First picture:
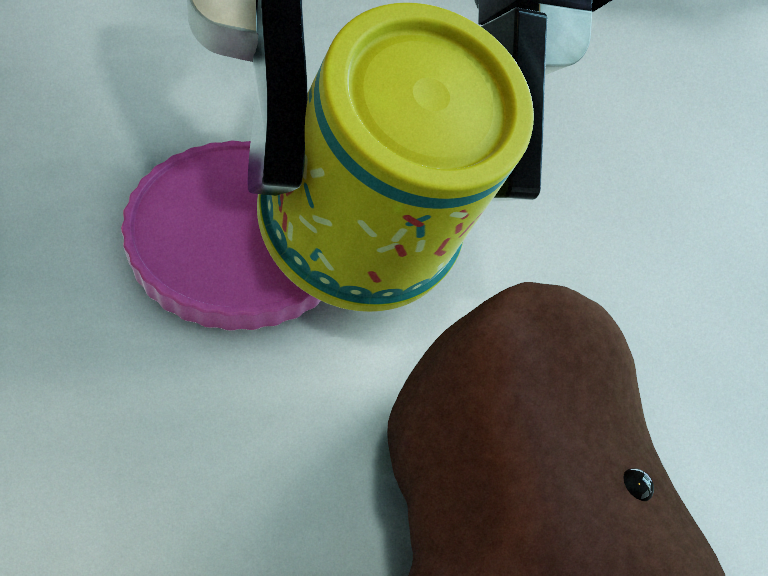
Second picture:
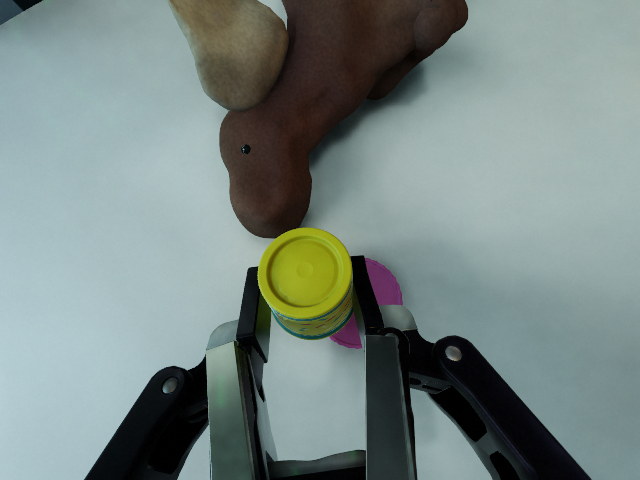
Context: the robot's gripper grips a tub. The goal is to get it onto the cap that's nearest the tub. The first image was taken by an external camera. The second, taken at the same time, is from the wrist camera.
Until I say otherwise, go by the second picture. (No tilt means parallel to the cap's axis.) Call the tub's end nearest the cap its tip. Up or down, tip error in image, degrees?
Down 14°
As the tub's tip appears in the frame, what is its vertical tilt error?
Tip tilted down
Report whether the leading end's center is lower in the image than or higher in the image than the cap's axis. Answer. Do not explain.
higher
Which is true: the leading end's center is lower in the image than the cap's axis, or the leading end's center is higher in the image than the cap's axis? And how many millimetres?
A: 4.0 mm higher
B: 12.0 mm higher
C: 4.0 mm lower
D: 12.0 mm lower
A
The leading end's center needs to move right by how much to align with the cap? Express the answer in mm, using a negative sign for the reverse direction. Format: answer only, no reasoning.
26.8
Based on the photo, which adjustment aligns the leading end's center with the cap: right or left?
right
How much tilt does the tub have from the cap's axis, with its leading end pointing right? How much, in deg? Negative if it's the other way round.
7
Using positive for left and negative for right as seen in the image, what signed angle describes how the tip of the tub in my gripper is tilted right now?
-7°
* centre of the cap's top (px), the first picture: (241, 222)
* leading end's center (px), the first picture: (361, 214)
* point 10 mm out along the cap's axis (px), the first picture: (241, 193)
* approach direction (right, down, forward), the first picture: [-0.16, 0.57, 0.81]
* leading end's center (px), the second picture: (313, 295)
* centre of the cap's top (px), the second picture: (358, 301)
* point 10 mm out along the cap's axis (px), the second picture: (362, 302)
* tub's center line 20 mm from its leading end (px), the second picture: (310, 286)
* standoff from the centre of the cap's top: 9.8 mm
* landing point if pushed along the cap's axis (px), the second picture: (312, 294)
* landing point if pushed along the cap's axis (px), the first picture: (356, 241)
